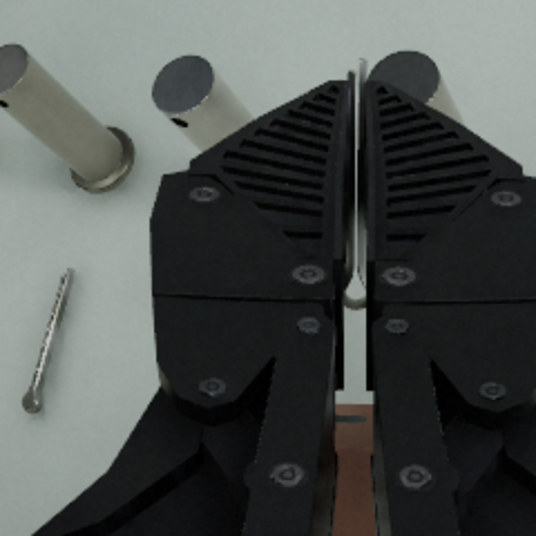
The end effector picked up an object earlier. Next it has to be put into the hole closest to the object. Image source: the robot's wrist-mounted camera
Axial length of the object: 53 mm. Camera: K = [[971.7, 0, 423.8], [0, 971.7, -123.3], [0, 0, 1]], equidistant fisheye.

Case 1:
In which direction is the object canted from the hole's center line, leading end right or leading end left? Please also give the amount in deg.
0 deg
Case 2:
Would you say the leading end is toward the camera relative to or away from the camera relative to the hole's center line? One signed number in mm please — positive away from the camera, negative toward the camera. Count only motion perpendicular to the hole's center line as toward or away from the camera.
-1
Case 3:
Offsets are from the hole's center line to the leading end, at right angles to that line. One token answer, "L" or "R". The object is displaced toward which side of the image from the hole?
R
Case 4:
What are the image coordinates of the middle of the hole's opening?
[342, 419]
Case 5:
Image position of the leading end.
[356, 309]
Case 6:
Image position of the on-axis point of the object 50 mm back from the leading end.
[357, 74]
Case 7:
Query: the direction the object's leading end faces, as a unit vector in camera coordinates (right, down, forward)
[-0.01, 0.98, -0.18]
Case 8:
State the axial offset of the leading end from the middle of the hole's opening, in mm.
25 mm
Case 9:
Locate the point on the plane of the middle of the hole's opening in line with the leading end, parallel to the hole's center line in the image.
[355, 420]
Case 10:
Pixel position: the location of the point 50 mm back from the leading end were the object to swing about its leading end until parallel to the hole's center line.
[358, 74]
